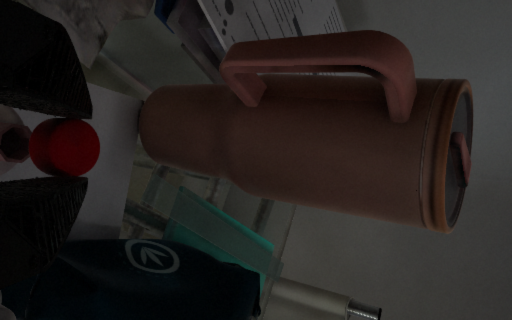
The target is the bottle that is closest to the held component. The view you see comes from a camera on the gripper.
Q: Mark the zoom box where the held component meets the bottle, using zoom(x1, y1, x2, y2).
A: zoom(0, 100, 110, 210)
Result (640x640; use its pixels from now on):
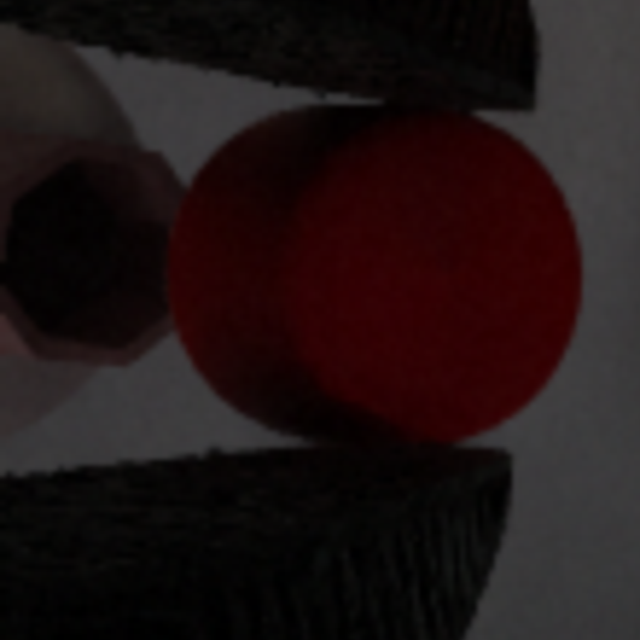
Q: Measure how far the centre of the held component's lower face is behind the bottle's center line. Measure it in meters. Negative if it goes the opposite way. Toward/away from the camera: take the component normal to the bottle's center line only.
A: -0.0026
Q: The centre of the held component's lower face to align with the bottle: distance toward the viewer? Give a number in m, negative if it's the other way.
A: -0.0026
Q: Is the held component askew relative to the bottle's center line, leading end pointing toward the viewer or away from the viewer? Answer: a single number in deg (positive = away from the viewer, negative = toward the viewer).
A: 2
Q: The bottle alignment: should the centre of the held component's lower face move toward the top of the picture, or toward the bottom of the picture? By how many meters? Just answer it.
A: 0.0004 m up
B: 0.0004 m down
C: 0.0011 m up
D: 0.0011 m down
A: D
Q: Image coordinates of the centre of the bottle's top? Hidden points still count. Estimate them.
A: (100, 253)
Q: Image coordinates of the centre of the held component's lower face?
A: (320, 272)
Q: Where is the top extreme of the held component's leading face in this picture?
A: (341, 108)
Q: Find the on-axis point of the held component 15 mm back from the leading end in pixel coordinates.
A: (444, 276)
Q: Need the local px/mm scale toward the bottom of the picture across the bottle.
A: 12.6
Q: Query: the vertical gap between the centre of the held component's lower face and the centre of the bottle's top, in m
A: 0.0336 m
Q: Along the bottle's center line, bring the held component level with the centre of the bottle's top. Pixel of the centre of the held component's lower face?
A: (69, 235)
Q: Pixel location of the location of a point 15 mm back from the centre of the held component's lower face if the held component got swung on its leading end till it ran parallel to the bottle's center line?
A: (448, 292)
